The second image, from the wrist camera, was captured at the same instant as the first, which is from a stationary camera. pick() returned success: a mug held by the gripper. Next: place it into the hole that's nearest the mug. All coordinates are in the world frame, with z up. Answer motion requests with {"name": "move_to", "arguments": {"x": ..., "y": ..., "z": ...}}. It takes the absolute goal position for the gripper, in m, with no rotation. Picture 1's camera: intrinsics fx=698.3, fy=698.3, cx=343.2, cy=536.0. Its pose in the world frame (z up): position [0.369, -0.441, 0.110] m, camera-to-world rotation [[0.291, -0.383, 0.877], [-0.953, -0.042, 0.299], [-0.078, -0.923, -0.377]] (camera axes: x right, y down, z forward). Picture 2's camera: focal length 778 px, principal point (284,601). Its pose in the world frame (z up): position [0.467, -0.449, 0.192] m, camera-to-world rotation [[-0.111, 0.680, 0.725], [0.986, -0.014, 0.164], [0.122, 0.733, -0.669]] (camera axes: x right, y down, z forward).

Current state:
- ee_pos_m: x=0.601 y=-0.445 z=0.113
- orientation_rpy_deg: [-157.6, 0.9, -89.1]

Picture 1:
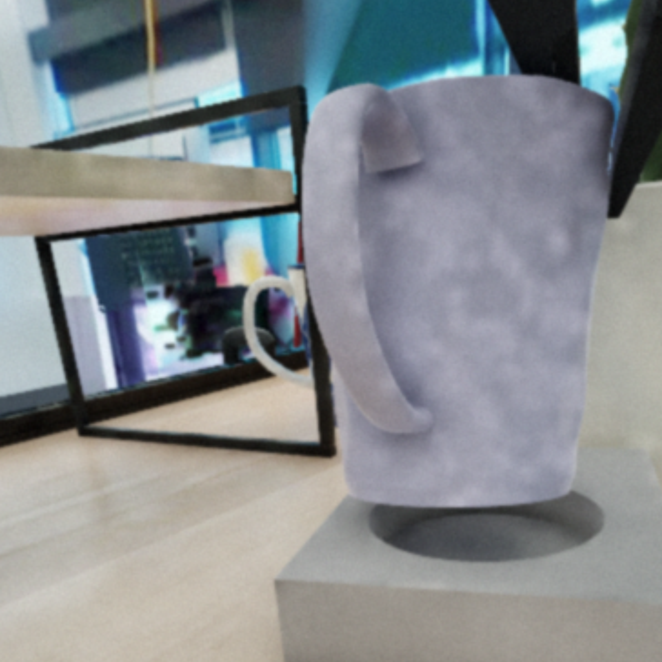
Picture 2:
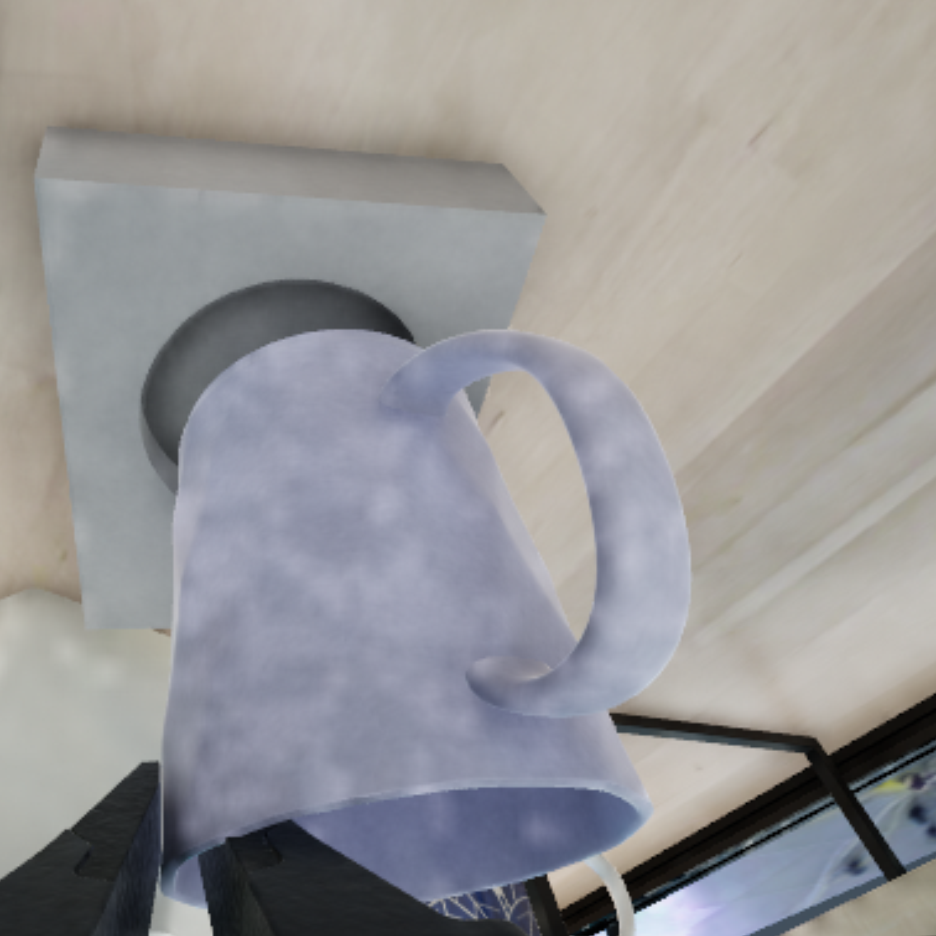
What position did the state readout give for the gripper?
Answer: x=0.601 y=-0.445 z=0.113
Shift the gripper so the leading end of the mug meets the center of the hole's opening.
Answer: {"name": "move_to", "arguments": {"x": 0.600, "y": -0.453, "z": 0.105}}
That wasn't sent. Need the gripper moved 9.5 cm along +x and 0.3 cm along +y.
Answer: {"name": "move_to", "arguments": {"x": 0.696, "y": -0.442, "z": 0.113}}
